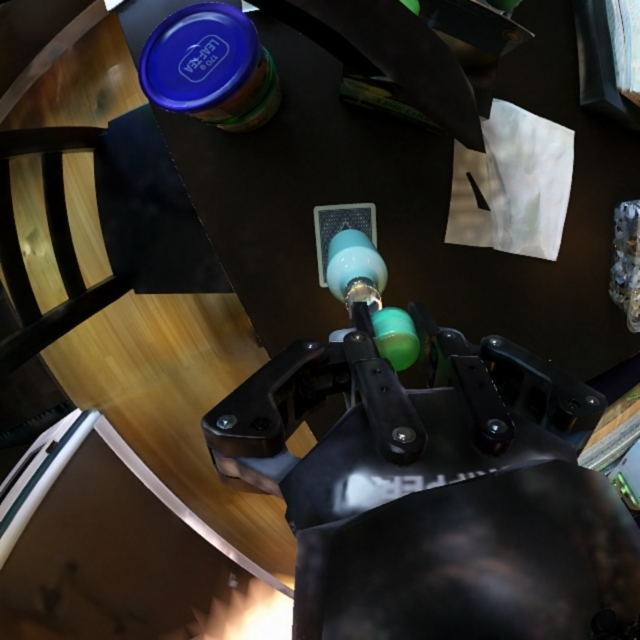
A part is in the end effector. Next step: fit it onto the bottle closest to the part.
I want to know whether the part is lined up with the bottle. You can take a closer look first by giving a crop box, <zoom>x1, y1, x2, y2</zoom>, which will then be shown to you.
<zoom>310, 240, 440, 370</zoom>
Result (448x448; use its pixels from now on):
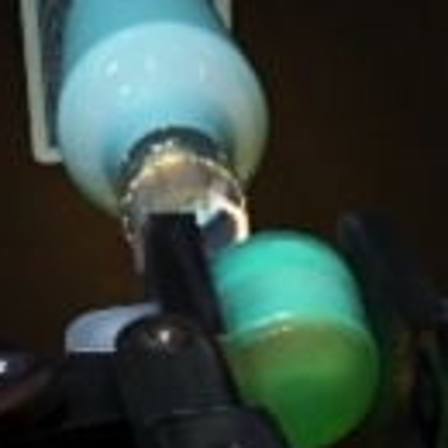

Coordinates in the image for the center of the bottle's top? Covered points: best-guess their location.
x=190, y=242

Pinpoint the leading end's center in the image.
x=271, y=305

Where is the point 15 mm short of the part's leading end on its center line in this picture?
x=288, y=366

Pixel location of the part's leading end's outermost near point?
x=251, y=233

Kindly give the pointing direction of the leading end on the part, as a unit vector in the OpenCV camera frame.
[0.02, -0.53, 0.85]

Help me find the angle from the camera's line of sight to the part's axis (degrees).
35

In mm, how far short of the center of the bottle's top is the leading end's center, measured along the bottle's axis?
27.3 mm

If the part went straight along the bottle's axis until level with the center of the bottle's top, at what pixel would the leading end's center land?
x=246, y=234

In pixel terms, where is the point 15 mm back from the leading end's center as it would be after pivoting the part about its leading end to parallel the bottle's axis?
x=288, y=354

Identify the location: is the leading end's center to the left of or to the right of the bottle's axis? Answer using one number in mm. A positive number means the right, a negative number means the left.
9.5

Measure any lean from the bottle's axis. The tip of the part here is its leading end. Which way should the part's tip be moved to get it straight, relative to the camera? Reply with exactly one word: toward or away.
away
